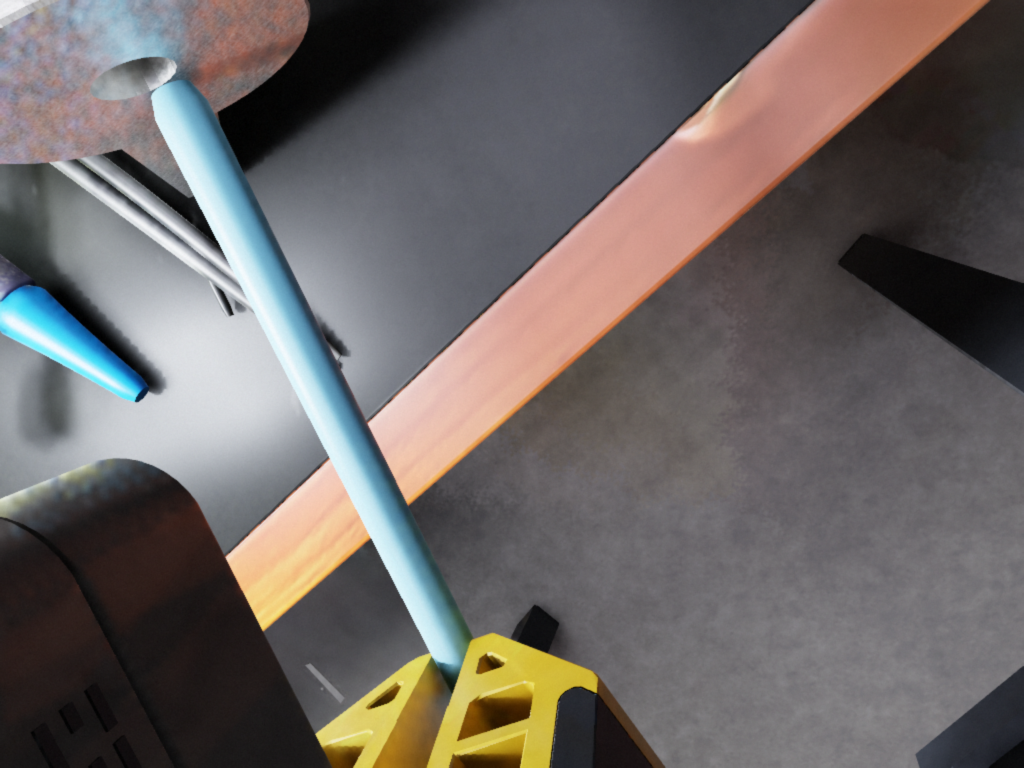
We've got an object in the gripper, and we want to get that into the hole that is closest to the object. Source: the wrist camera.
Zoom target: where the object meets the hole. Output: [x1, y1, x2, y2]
[0, 0, 310, 310]
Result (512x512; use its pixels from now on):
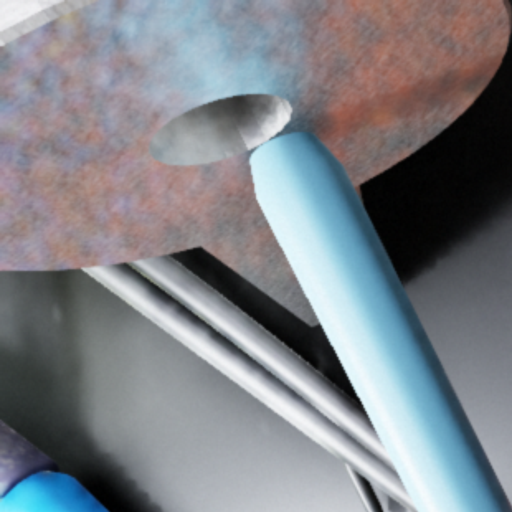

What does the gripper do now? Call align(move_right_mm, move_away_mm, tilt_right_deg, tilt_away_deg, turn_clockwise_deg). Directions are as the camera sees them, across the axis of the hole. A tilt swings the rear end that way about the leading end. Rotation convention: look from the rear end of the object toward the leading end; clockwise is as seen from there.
align(-4.5, -7.0, -1, 0, 0)

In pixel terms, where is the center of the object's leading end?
x=283, y=149

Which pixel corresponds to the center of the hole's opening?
x=221, y=130

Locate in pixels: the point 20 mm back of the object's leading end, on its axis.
x=377, y=334

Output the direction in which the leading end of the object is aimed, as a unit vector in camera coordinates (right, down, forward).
[-0.43, -0.90, -0.10]

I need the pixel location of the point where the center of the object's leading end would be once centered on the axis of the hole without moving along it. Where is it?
x=226, y=139

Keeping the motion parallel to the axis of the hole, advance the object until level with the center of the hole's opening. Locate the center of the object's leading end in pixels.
x=279, y=140

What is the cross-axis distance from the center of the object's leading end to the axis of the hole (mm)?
8

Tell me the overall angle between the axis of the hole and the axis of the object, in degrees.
1
